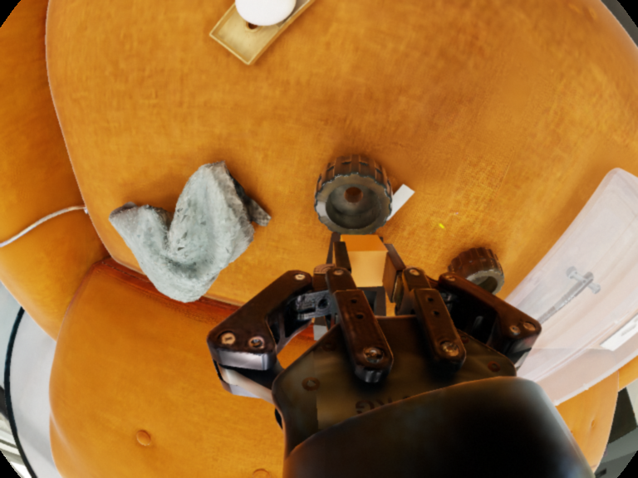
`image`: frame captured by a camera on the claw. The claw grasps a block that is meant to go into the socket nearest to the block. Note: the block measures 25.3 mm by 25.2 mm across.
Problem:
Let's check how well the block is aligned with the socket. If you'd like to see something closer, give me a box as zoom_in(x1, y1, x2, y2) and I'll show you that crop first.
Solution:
zoom_in(300, 220, 440, 360)
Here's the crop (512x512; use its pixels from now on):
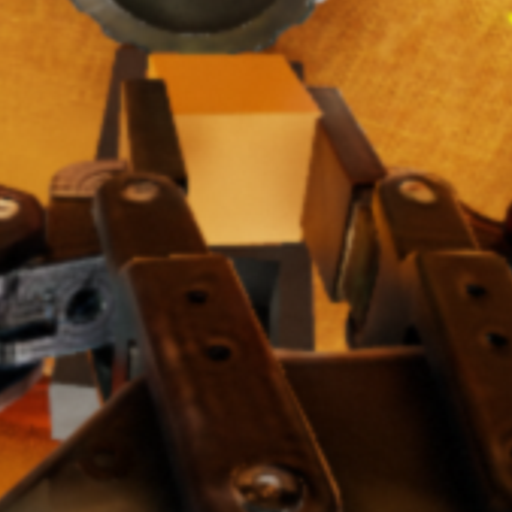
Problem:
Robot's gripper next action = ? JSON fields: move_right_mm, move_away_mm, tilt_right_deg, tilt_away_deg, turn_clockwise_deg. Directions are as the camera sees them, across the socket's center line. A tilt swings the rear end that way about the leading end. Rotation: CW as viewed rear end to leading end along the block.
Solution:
{"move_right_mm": 0.7, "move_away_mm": -6.0, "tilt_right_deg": 1, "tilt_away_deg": -15, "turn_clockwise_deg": 13}
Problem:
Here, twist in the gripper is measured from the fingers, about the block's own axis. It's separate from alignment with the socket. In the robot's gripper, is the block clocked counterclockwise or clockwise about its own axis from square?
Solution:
counterclockwise
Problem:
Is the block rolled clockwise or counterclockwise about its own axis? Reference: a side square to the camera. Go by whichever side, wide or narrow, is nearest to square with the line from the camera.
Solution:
counterclockwise
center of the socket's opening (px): [206, 310]
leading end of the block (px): [217, 207]
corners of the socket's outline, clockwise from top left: [140, 248], [280, 261], [279, 377], [124, 363]
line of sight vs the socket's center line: 38°
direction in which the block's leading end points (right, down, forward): [-0.03, 0.92, 0.39]
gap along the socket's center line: 23.1 mm
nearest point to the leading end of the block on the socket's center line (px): [217, 231]
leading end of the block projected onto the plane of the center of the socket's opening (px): [206, 287]
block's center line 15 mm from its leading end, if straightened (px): [225, 147]
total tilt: 15°
